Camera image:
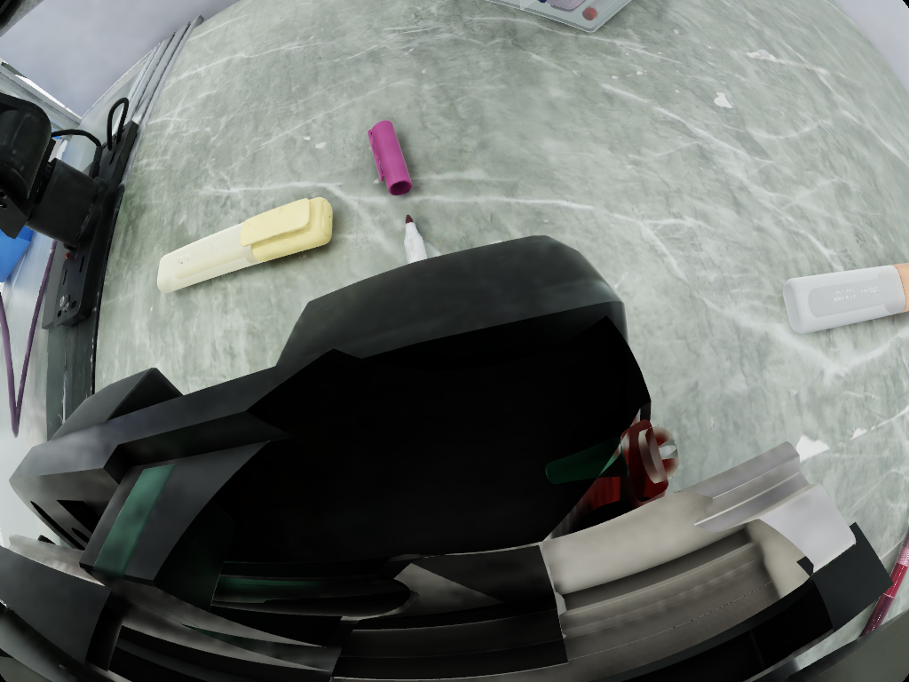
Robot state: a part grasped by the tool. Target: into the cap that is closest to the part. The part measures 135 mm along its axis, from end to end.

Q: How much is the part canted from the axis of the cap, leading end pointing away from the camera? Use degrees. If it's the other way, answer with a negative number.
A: +3

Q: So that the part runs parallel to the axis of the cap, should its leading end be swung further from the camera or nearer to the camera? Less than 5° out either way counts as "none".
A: none

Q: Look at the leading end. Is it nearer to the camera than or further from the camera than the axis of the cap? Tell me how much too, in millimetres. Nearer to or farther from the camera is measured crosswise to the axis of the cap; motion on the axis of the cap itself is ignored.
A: further, 3.1 mm

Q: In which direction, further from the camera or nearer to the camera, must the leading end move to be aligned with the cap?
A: nearer

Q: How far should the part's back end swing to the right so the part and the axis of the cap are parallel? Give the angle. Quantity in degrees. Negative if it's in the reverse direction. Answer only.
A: +4

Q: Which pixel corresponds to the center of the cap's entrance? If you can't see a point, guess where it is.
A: (400, 188)

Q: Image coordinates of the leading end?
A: (407, 214)

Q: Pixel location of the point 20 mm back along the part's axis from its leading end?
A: (415, 253)

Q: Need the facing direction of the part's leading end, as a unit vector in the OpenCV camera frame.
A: [-0.22, -0.93, 0.28]

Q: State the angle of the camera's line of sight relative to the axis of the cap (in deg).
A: 53°

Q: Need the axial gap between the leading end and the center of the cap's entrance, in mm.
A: 13.0 mm

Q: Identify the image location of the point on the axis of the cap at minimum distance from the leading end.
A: (407, 210)
